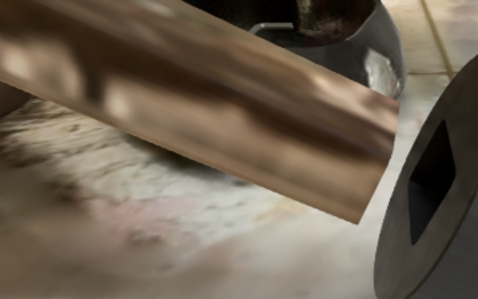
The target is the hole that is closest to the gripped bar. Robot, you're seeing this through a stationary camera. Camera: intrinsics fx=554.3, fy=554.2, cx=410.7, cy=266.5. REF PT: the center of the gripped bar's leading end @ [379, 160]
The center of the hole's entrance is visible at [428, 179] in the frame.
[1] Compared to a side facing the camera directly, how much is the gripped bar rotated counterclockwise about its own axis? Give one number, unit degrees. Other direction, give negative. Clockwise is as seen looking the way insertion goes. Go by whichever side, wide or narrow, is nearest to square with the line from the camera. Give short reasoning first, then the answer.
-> Across its leading end, its midline runs from [363, 193] to [397, 124]
Square to the camera, that would run from [363, 199] to [396, 120]
So it's rolled about 26° clockwise
Answer: -26
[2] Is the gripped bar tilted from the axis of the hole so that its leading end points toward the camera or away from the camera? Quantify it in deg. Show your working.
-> Leading end at [379, 160]
50 mm back along its center line: [189, 75]
If it were straight, that would be at [185, 75]
The difference has a component of 2.6 px away from the camera
At about 0.76 px/mm, that's 2.6 / 0.76 = 3.4 mm
Its back end leans asin(3.4 / 50) = 4° that way, so its leading end points toward the camera
Answer: toward, 4 degrees
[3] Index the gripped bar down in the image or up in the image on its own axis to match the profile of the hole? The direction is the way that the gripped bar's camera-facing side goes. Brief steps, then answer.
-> Across its leading end, its midline runs from [363, 193] to [397, 124]
Matched to the hole, that would run from [363, 194] to [397, 124]
So it's rolled about 2° down in the image
Answer: up
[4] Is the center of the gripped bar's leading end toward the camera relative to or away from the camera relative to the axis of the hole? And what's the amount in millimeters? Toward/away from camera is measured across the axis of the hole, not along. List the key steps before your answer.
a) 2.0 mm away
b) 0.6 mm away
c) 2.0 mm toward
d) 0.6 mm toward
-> Leading end at [379, 160], hole at [428, 179]
Gap along the axis ≈ 13.6 mm
Pushed straight in, it lands at [425, 181]
Its miss has a component of 2.0 px away from the camera
Scale that way ≈ 1.0 px/mm
Offset = 2.0 / 1.0 = 2.0 mm
Answer: a
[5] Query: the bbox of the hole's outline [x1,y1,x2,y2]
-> [407, 115, 457, 251]
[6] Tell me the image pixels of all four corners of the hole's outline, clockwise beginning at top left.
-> [444, 115], [457, 176], [411, 251], [407, 181]
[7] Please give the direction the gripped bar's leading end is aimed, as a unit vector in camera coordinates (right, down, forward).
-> [0.90, 0.37, 0.23]
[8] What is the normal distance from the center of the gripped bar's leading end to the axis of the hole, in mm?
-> 2.2 mm
